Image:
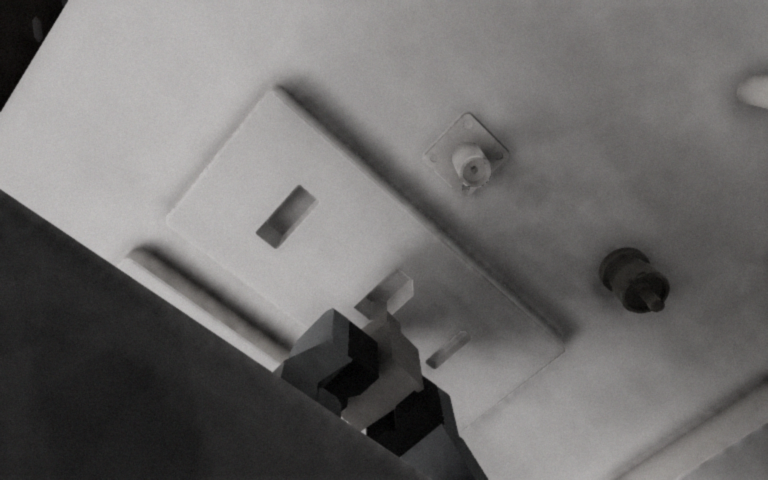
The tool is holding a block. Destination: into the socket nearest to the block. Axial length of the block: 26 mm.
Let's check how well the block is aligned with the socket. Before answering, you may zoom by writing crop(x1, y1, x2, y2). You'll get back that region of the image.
crop(270, 240, 470, 440)
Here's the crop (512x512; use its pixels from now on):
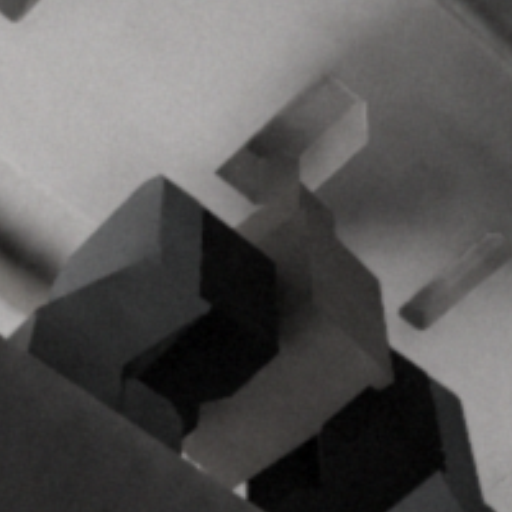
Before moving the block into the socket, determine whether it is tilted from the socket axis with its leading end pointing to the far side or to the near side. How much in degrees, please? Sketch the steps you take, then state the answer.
Leading end at (266, 243)
20 mm back along its center line: (268, 360)
If it were straight, that would be at (262, 359)
The difference has a component of 0.5 px to the far side
At about 8.04 px/mm, that's 0.5 / 8.04 = 0.1 mm
Its back end leans asin(0.1 / 20) = 0° that way
=> 0°
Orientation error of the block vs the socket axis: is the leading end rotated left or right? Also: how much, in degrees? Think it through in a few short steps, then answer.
Leading end at (266, 243)
20 mm back along its center line: (268, 360)
If it were straight, that would be at (262, 359)
The difference has a component of 6.1 px right
At about 10.03 px/mm, that's 6.1 / 10.03 = 0.6 mm
Its back end leans asin(0.6 / 20) = 2° that way, so its leading end points left
=> 2° left
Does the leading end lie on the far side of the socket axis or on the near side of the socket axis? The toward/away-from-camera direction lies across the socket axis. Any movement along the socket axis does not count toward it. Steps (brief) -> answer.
Leading end at (266, 243), socket at (299, 148)
Gap along the axis ≈ 6.7 mm
Pushed straight in, it lands at (267, 211)
Its miss has a component of 63.5 px to the far side
Scale that way ≈ 7.32 px/mm
Offset = 63.5 / 7.32 = 8.7 mm
=> Far side
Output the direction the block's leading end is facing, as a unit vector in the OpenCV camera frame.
[-0.03, -0.41, 0.91]
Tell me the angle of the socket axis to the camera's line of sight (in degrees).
30
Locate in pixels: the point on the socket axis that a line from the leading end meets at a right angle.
(299, 178)
